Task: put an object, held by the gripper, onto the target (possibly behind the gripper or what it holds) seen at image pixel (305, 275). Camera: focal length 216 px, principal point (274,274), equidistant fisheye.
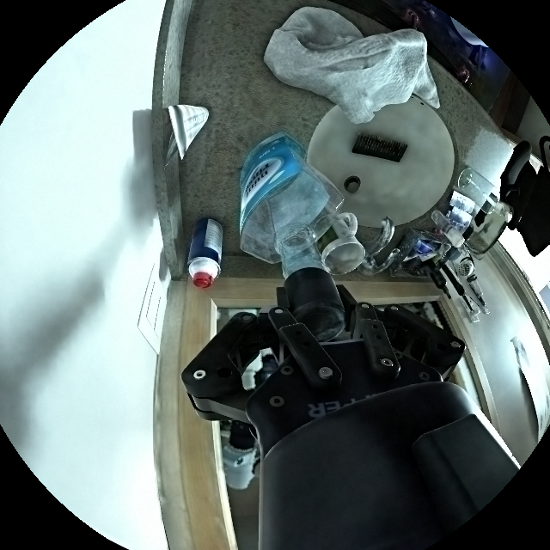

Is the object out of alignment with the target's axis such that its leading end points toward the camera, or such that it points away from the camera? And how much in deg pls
Away, 19°
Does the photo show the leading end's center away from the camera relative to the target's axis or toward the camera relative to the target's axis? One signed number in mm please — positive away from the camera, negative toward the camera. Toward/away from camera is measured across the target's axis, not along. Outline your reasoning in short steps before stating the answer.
Leading end at (308,288), target at (305,275)
Gap along the axis ≈ 11.2 mm
Pushed straight on, it lands at (305,278)
Its miss has a component of 2.2 px away from the camera
Scale that way ≈ 0.72 px/mm
Offset = 2.2 / 0.72 = 3.1 mm
Answer: 3.1
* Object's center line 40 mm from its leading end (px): (317,323)
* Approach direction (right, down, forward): [-0.13, -0.76, 0.63]
